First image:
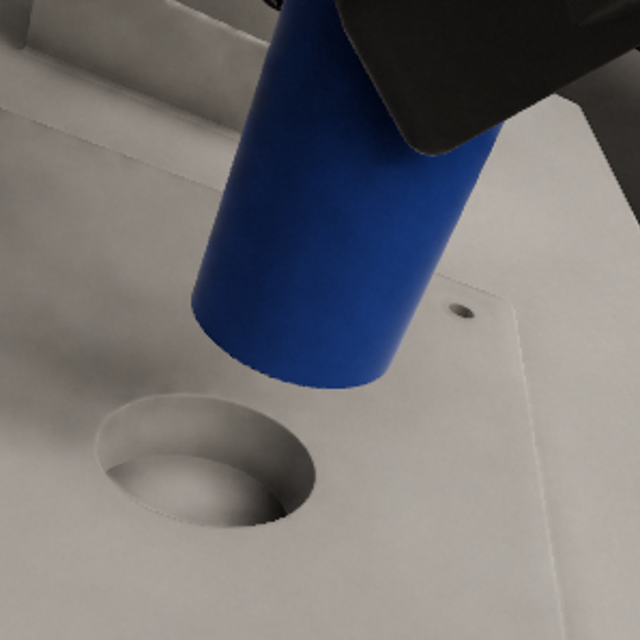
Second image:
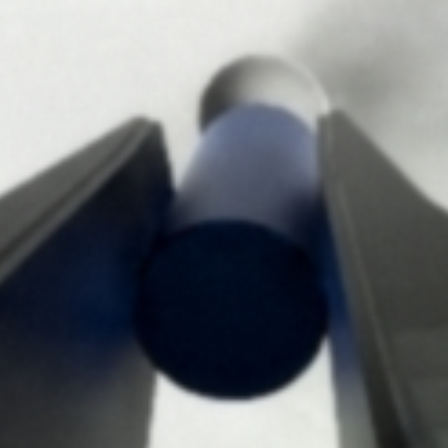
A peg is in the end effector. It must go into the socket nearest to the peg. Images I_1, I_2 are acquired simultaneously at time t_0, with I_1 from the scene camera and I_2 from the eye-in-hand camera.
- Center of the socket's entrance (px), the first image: (213,455)
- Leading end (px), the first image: (296,328)
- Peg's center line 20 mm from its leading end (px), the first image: (381,109)
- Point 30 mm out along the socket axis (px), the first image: (320,139)
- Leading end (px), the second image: (259,167)
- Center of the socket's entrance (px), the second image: (263,118)
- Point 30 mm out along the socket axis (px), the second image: (267,180)
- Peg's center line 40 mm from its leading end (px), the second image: (236,277)
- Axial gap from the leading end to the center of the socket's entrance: 14 mm
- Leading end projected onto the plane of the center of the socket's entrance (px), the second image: (258,140)
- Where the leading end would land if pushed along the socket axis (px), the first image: (249,456)
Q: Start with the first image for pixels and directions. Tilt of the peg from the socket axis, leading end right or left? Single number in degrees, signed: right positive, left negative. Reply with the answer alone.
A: -1
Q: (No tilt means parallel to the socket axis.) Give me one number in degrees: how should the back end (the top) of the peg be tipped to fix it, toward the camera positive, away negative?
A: -3°
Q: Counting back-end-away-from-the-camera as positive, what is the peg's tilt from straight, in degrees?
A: -3 degrees
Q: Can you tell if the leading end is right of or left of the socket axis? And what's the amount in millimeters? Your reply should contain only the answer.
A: Right, 3 mm
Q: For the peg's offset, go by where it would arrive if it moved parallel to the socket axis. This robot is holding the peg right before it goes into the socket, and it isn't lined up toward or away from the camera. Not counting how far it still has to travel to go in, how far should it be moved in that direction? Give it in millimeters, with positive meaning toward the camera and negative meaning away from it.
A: +1 mm
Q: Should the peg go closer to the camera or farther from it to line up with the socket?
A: Closer
